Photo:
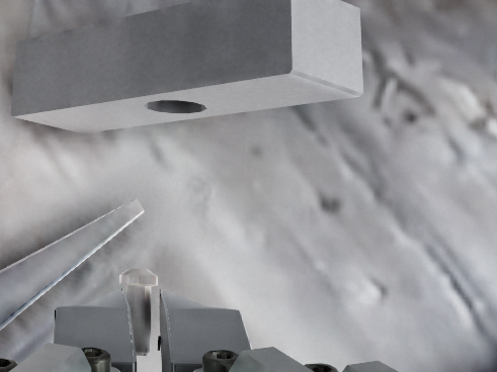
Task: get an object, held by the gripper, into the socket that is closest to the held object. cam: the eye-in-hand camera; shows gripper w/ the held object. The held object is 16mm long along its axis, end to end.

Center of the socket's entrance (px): [175, 107]
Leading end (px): [138, 269]
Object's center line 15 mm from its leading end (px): [137, 350]
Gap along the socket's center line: 33.1 mm
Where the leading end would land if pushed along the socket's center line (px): [143, 103]

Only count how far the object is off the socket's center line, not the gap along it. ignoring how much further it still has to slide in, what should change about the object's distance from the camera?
make it farther

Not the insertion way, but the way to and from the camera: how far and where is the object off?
2.7 mm too close to the camera

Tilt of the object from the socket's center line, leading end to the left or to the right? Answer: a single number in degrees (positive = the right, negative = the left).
-1
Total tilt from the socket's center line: 2°
